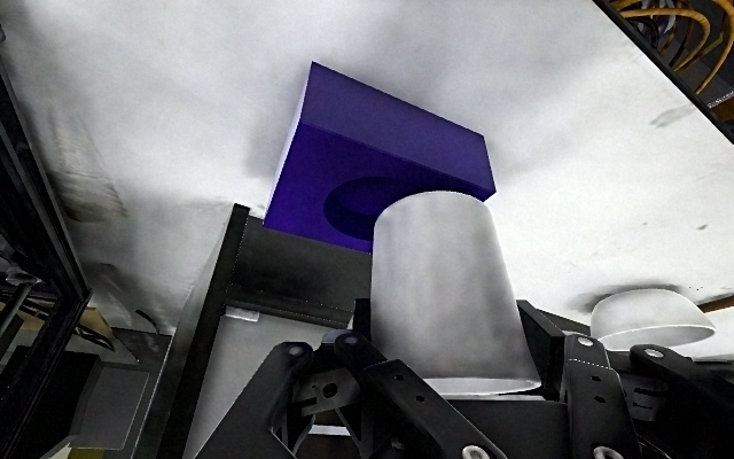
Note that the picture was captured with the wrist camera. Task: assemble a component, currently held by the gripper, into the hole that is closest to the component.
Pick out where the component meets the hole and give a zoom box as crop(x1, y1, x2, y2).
crop(210, 79, 590, 459)
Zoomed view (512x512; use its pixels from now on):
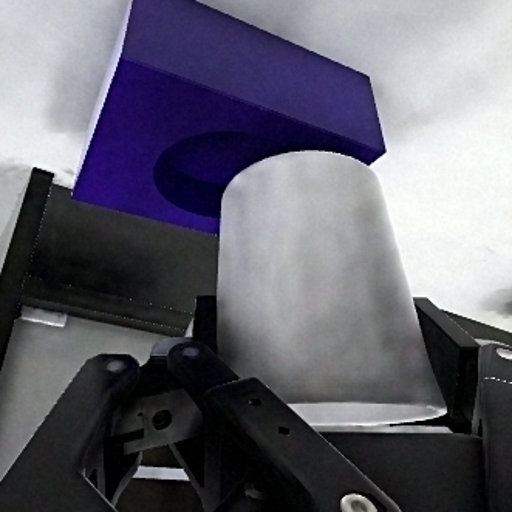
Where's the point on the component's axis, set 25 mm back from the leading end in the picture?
(304, 249)
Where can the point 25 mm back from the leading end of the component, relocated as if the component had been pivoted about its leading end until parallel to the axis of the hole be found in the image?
(303, 248)
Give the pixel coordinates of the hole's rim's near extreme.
(219, 131)
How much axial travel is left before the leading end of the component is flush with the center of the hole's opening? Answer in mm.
12.8 mm
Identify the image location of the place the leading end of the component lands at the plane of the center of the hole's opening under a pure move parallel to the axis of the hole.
(296, 168)
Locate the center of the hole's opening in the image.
(227, 180)
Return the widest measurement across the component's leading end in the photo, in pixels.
150
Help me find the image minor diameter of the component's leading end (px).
79
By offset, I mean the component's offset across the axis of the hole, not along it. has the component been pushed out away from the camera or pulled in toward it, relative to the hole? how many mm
pulled in toward the camera, 7.4 mm
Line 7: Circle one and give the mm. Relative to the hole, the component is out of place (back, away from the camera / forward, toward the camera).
Forward, toward the camera, 7.4 mm
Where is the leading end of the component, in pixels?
(299, 193)
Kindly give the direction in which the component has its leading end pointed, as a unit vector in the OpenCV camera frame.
[0.01, -0.86, 0.52]
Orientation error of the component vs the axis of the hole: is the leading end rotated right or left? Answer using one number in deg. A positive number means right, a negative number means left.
-0.9
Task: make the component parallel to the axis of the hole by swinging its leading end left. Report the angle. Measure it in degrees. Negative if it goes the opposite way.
-0.9
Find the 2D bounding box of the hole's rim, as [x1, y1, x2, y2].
[153, 131, 302, 218]
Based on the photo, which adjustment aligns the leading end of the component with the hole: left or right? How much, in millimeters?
30.2 mm left
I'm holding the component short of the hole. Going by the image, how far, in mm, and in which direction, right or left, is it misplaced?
30.2 mm, right
